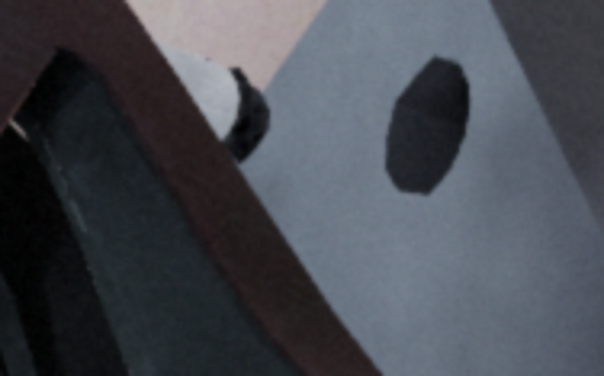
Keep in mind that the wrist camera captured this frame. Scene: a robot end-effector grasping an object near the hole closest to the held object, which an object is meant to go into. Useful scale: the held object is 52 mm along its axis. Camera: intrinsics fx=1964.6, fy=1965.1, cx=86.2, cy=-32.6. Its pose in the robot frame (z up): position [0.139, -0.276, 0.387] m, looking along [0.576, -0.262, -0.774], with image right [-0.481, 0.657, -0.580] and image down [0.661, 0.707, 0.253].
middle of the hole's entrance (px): (428, 125)
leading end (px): (257, 125)
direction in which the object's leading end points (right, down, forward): [0.74, 0.28, 0.61]
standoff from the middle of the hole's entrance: 16.0 mm
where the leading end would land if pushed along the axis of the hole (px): (433, 185)

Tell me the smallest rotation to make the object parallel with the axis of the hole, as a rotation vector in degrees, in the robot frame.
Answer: [12, 8, 8]

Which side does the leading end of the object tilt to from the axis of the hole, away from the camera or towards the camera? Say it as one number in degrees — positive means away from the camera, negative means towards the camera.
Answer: +16

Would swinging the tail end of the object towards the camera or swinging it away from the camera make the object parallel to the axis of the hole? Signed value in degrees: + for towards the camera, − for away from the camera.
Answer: -16

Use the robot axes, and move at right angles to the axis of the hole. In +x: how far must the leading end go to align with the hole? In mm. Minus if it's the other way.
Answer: -1.2

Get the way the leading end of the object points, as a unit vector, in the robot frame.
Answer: [0.18, 0.53, -0.83]

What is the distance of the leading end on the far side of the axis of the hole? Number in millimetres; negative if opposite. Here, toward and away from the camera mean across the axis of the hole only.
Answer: -3.2

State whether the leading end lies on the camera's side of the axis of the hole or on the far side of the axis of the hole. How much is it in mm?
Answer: camera's side, 3.2 mm
